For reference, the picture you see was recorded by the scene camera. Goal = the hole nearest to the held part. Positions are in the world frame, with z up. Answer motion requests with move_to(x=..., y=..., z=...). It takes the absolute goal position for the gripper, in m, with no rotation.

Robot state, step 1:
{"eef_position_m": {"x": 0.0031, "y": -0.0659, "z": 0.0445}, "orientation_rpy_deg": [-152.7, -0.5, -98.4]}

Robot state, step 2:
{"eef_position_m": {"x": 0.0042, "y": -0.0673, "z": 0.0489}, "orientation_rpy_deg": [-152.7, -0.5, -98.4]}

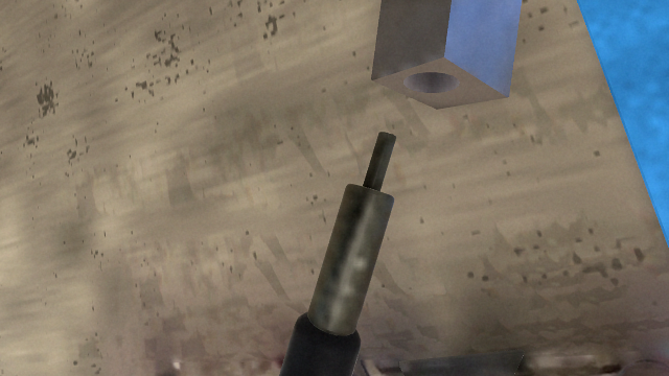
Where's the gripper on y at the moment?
-0.0673 m
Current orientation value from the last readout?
[-152.7, -0.5, -98.4]
